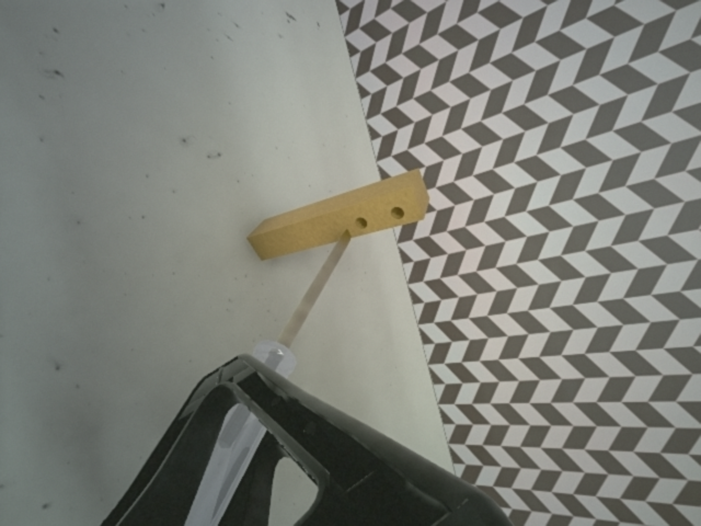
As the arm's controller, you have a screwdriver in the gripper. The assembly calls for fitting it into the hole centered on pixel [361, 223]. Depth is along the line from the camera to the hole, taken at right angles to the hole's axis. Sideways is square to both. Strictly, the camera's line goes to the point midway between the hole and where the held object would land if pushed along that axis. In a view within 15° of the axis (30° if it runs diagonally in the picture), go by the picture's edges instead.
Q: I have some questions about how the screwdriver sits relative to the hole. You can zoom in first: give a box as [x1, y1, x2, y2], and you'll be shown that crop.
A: [290, 180, 400, 290]
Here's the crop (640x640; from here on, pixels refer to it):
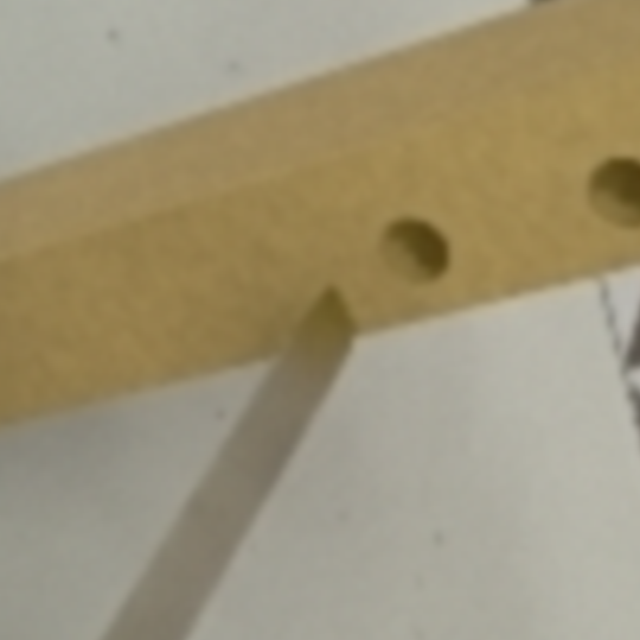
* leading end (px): [343, 306]
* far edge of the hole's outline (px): [398, 277]
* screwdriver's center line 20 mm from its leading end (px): [256, 451]
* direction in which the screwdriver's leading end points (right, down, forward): [0.31, -0.59, 0.75]
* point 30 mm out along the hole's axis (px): [288, 472]
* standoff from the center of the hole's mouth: 2.8 mm
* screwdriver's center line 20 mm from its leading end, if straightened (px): [257, 451]
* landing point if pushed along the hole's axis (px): [353, 288]
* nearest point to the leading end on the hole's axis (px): [403, 269]

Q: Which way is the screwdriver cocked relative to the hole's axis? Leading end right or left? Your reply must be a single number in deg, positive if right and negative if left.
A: 0.1

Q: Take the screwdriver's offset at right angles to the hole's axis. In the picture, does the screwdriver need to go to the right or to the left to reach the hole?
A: It needs to go to the right.

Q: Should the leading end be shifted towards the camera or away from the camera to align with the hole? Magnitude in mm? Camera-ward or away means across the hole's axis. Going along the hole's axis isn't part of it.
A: 6.1 mm towards

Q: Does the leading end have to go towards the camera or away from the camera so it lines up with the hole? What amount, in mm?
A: 6.1 mm towards
